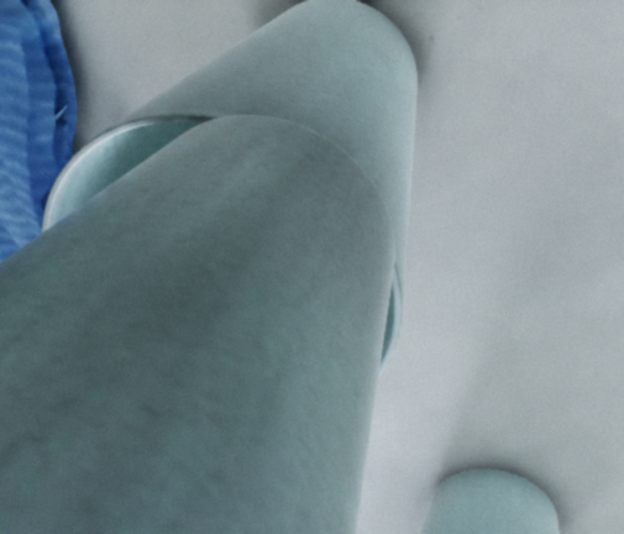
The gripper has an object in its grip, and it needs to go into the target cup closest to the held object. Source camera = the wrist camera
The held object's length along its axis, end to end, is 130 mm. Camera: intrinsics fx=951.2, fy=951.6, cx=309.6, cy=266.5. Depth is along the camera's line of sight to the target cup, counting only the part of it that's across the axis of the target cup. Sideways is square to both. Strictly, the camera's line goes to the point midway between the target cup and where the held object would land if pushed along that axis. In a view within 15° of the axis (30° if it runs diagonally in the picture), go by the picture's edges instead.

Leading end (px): [270, 230]
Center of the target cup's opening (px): [215, 288]
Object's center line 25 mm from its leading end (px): [230, 296]
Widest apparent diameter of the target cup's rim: 366 px
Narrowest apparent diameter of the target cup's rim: 276 px
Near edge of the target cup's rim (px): [290, 151]
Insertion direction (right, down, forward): [0.25, -0.55, 0.80]
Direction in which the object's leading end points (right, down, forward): [0.28, -0.54, 0.79]
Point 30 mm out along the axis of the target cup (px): [169, 368]
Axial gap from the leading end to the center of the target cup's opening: 5 mm
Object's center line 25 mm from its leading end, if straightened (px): [234, 296]
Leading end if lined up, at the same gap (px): [209, 299]
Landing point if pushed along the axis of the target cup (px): [276, 219]
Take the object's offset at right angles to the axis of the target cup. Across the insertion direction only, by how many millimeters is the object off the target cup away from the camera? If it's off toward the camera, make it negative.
-26 mm
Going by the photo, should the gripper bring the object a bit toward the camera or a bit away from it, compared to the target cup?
A bit away from the camera, 26 mm.
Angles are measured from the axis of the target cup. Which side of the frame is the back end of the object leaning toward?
Left
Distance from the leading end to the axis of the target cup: 26 mm
